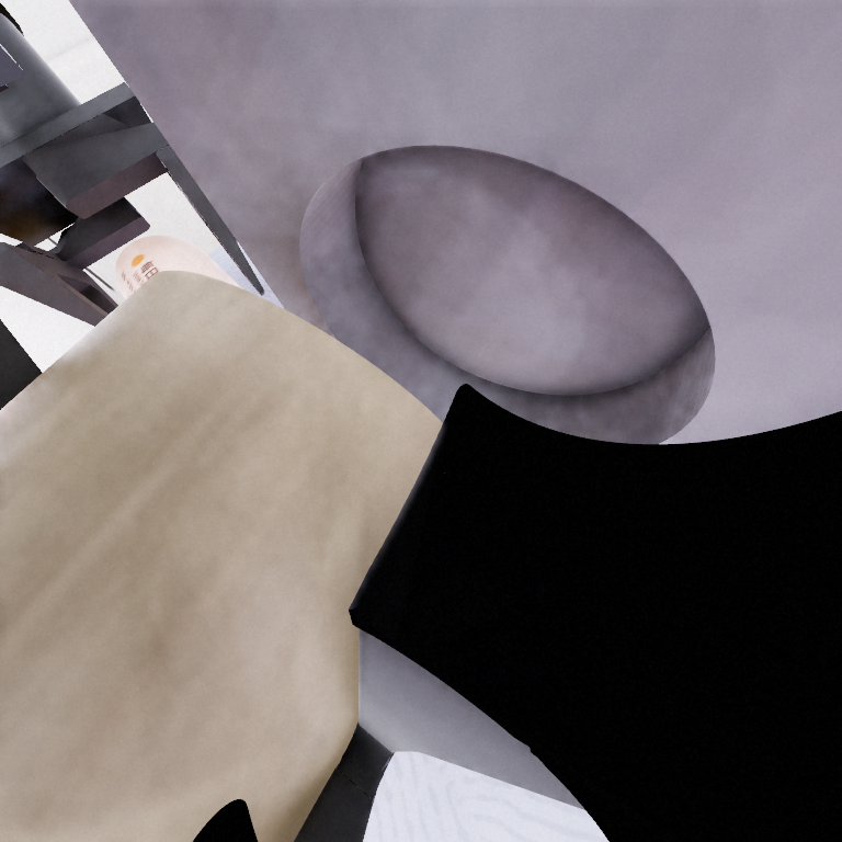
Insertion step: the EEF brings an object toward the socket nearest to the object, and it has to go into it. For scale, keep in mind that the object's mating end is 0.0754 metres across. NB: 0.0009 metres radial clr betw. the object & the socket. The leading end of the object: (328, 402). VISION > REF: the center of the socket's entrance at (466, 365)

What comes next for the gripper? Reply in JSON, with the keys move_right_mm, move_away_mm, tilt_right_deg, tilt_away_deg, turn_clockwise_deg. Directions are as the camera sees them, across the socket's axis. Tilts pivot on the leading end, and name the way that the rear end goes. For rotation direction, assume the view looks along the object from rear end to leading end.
{"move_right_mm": 21.8, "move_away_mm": -18.7, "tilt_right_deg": 0, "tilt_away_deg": 0, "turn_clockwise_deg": 0}
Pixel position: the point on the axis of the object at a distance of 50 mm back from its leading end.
(180, 618)
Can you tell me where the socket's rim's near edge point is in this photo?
(631, 214)
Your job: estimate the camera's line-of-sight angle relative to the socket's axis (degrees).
59.2 degrees
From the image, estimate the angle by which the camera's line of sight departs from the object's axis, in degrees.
77.0 degrees
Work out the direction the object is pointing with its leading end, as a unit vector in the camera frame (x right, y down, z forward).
[0.46, -0.83, 0.32]
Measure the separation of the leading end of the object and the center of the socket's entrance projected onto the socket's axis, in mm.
17.4 mm
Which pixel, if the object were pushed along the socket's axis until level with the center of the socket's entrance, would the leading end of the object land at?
(365, 347)
